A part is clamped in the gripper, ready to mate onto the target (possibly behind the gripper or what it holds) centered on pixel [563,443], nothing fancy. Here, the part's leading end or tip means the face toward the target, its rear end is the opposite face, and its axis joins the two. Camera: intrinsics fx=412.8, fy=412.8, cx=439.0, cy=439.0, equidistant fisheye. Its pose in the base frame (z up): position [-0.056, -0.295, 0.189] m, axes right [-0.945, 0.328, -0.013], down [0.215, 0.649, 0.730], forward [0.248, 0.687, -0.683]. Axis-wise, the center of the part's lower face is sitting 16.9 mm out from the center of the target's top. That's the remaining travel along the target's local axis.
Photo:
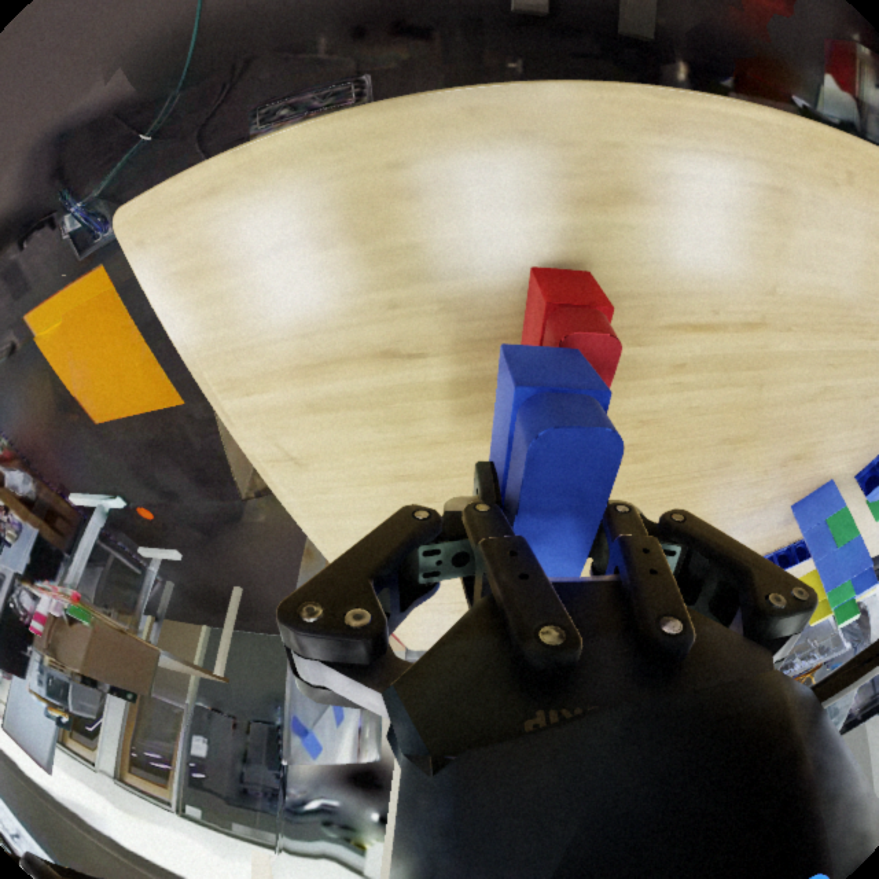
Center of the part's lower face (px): (520, 479)
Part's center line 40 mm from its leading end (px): (534, 543)
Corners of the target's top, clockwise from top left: (559, 330), (628, 335), (563, 513), (516, 514)
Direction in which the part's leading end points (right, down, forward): [0.02, -0.53, 0.85]
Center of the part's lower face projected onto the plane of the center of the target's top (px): (516, 451)

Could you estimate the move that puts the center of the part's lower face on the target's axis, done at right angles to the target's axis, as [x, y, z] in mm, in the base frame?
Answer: [-23.0, 1.7, 0.0]

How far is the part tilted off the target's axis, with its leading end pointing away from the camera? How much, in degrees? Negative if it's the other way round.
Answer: +14.0

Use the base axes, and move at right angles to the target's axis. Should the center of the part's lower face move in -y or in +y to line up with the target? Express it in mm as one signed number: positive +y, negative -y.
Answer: +2

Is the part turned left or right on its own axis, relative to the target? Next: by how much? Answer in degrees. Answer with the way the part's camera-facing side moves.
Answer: Right, 1.4°

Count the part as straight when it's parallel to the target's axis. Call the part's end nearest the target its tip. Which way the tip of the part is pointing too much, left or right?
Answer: It points too much to the left.

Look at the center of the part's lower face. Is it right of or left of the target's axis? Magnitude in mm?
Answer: Left, 23 mm

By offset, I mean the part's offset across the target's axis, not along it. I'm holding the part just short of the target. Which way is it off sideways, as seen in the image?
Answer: Left.

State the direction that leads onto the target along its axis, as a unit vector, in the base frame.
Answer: [0.00, 0.00, -1.00]
